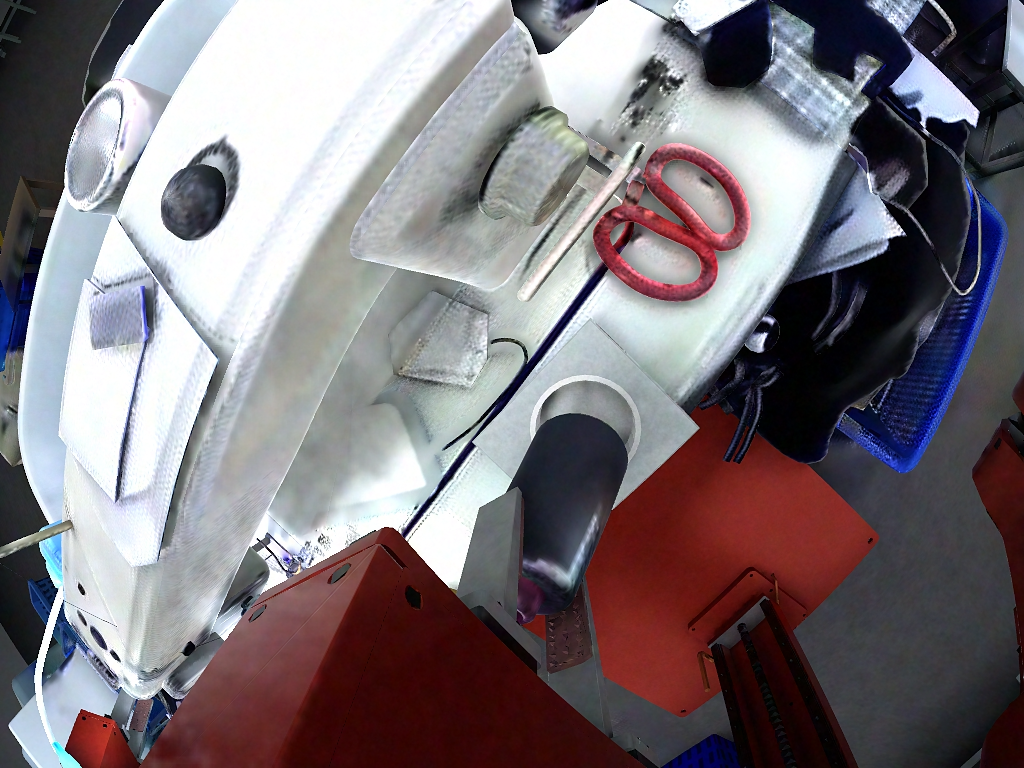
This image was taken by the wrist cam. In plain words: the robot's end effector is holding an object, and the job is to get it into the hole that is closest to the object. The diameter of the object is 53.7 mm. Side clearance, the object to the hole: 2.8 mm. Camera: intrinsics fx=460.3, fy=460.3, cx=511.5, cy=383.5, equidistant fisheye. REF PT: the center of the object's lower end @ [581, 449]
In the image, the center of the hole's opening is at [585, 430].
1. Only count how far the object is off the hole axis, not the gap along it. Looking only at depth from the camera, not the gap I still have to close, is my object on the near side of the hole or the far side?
It's on the far side.
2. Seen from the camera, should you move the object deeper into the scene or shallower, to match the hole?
Shallower
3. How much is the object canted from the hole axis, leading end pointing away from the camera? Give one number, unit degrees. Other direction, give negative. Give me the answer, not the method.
-24
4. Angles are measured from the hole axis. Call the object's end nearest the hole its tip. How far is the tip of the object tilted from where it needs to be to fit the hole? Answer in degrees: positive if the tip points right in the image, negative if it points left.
+11°
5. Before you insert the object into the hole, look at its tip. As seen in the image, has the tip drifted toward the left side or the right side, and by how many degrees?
The right side, 11 degrees
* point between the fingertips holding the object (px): [534, 545]
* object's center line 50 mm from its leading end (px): [553, 514]
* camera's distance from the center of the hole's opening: 27.3 cm
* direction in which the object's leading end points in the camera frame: [0.38, -0.52, 0.77]
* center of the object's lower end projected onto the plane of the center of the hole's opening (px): [582, 440]
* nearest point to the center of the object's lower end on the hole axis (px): [584, 438]
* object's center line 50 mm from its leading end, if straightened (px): [578, 482]
